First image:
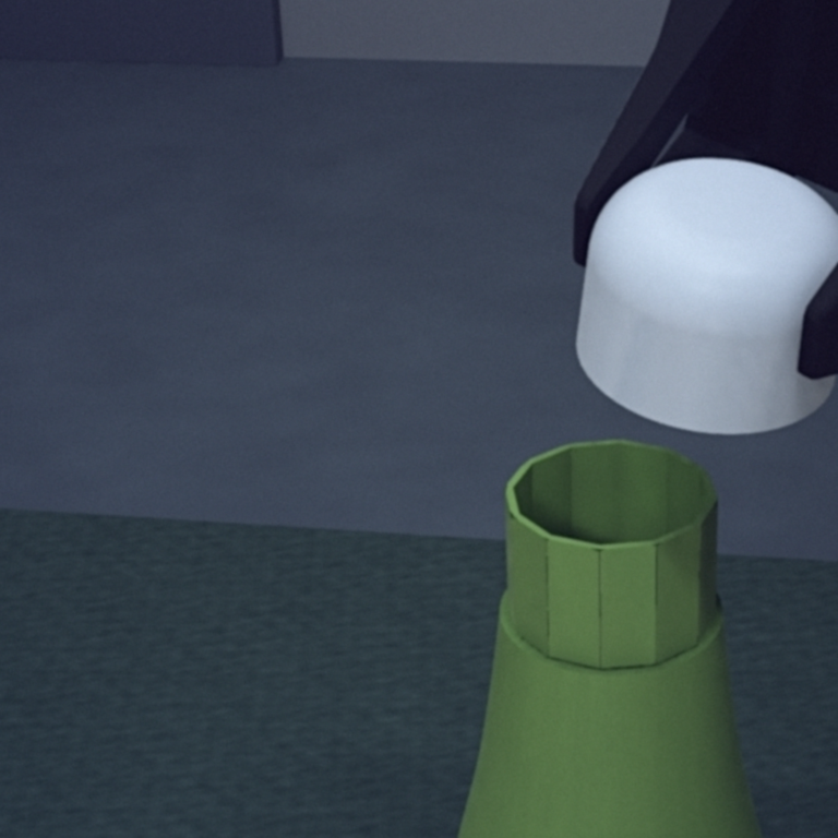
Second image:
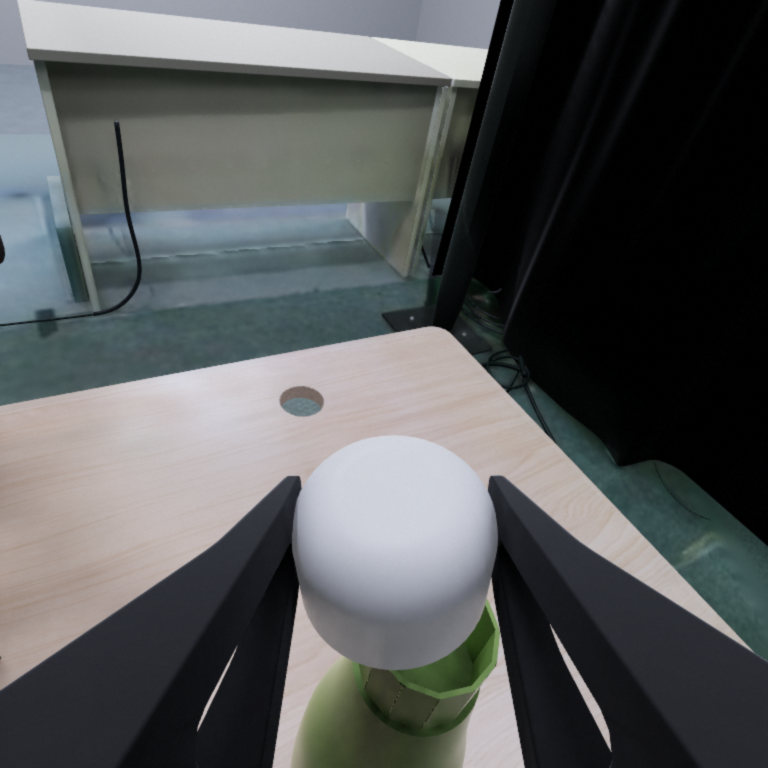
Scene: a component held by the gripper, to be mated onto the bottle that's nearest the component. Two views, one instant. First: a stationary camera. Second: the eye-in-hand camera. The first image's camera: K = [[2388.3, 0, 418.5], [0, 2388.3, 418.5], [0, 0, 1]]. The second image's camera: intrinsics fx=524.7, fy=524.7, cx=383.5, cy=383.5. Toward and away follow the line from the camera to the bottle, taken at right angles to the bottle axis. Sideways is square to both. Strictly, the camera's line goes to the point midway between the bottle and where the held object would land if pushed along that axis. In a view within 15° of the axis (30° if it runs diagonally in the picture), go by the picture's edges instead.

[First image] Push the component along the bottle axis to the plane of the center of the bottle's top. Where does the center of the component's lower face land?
[702, 514]

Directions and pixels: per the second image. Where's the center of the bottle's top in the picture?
[435, 624]

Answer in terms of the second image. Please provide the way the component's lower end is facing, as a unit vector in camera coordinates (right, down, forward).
[0.00, 0.77, 0.64]

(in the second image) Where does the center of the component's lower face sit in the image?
[393, 573]

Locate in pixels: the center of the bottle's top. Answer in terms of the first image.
[610, 492]

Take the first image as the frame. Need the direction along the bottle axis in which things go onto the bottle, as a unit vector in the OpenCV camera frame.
[0.04, 0.87, 0.49]

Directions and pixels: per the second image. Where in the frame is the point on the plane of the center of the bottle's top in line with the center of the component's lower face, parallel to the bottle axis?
[374, 631]

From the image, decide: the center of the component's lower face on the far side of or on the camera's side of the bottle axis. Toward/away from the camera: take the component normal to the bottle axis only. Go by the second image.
camera's side

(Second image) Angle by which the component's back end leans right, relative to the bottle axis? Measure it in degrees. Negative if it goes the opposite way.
-9

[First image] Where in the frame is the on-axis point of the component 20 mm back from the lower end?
[721, 255]

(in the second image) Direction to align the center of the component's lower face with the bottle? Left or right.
right

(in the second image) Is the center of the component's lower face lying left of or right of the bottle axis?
left

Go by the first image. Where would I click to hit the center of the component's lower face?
[705, 357]

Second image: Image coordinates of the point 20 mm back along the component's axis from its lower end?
[395, 521]

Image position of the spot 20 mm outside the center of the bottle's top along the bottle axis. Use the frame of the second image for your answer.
[452, 589]

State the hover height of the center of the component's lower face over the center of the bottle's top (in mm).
31

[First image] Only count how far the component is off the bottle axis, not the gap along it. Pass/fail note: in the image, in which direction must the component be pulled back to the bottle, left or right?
Left
